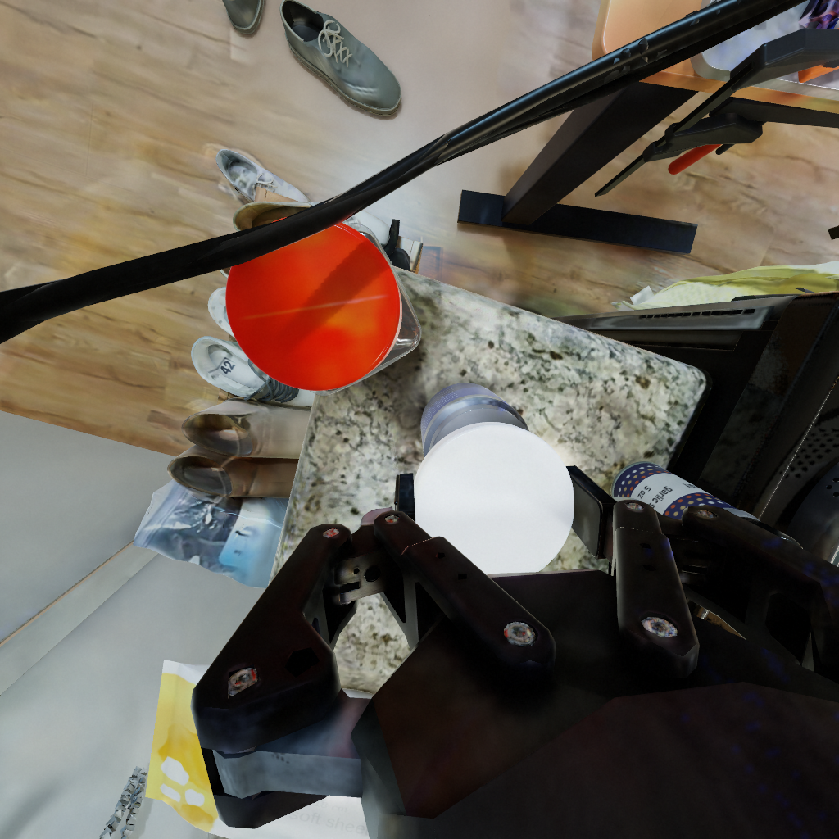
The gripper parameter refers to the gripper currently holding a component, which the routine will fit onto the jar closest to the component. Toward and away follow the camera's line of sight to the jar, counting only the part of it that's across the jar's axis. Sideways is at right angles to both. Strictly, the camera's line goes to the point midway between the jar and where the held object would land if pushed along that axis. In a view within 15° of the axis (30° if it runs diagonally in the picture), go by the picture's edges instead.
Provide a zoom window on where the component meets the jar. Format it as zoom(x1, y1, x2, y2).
zoom(340, 310, 610, 580)
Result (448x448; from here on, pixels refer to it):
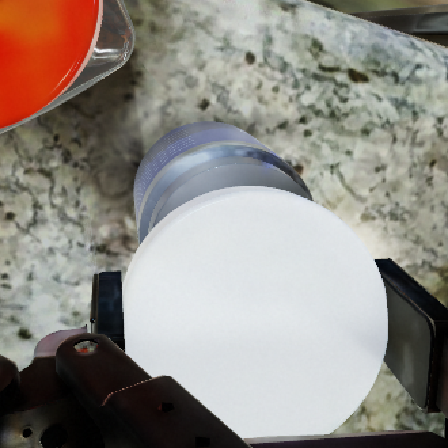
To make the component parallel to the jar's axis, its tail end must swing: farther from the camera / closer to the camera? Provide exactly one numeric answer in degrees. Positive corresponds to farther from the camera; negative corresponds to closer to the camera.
10
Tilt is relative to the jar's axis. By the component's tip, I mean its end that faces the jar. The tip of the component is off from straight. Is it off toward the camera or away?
away
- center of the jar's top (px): [236, 248]
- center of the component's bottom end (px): [246, 313]
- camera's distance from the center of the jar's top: 20.7 cm
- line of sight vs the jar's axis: 23 degrees
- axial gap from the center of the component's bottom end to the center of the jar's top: 47.0 mm
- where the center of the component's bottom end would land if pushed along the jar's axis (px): [215, 250]
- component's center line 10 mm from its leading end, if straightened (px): [255, 332]
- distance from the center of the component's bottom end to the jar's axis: 6.9 mm
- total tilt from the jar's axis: 11 degrees
